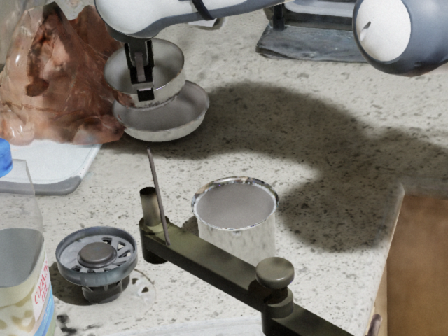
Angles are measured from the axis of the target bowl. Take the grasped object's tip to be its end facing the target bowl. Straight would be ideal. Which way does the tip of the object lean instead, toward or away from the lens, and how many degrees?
Away from the lens, 8°
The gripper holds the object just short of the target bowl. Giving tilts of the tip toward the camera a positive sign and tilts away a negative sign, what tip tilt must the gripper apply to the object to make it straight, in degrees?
+8°
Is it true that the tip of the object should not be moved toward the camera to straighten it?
No
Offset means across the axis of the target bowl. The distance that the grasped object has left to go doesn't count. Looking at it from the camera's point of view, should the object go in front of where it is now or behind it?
front
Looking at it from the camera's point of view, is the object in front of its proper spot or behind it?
behind
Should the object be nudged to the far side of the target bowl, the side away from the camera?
No
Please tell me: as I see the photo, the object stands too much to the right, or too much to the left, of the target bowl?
Too much to the left
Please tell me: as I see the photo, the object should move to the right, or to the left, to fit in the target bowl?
To the right
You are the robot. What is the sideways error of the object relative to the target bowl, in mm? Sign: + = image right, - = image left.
-11.8 mm
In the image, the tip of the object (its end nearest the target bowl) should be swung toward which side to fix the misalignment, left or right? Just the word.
left
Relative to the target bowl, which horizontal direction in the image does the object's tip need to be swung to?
Left
